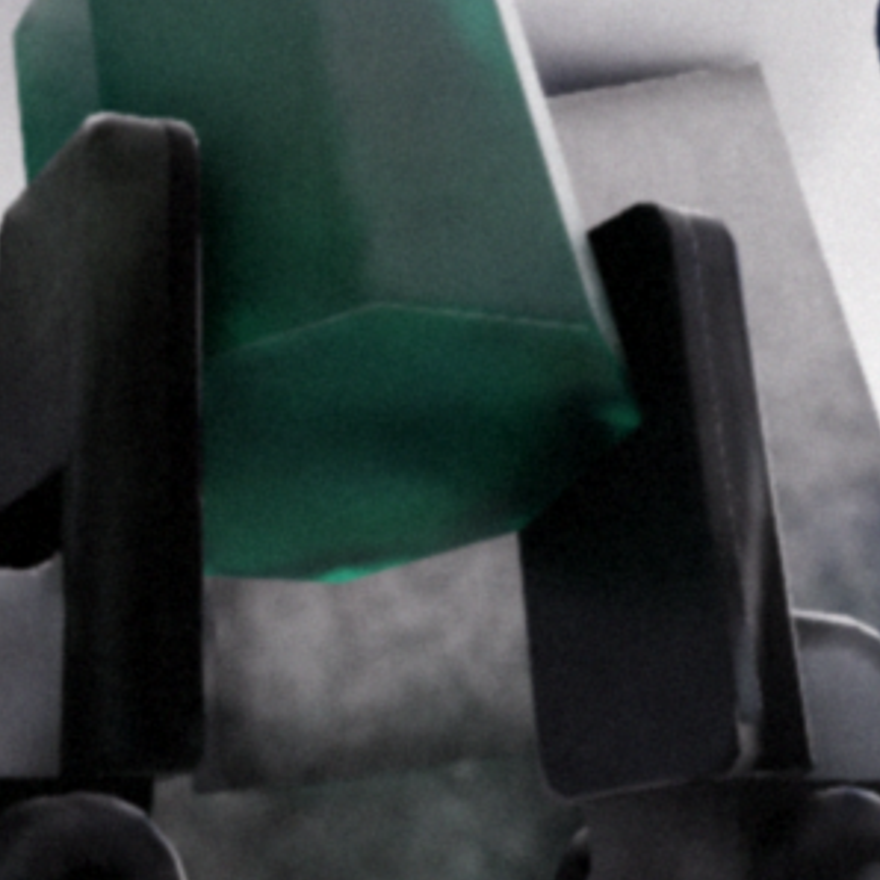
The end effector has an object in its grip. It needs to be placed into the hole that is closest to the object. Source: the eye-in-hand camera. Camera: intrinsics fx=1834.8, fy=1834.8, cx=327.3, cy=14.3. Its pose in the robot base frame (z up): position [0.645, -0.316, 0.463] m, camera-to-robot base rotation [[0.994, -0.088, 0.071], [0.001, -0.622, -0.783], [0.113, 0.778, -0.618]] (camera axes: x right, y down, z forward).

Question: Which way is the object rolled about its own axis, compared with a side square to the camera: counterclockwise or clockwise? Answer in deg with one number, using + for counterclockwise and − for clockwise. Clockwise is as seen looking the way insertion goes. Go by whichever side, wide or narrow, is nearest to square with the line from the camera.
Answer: -21

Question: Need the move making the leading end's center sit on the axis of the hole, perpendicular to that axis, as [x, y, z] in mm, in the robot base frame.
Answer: [-4.4, -0.6, 2.7]

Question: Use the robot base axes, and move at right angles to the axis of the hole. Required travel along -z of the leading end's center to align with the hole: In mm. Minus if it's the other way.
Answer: -3

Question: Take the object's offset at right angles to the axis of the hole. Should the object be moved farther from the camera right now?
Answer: No

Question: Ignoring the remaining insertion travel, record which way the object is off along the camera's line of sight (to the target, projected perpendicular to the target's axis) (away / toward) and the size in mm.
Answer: Away, 2 mm

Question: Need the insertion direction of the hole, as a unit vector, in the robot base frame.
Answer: [0.13, -0.99, 0.00]

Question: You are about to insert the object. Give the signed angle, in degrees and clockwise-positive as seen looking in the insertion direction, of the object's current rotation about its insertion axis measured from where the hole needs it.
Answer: -3°

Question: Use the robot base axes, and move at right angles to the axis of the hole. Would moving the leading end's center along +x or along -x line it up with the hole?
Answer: -x

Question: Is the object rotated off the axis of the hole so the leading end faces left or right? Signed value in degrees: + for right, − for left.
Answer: 12

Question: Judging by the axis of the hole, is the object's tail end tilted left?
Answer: Yes
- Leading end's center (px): (384, 324)
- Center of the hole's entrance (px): (382, 531)
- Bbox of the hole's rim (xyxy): [158, 294, 645, 806]
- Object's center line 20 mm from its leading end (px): (301, 209)

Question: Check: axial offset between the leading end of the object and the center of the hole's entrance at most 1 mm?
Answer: No
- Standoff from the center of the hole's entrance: 35 mm
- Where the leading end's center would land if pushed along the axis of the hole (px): (423, 497)
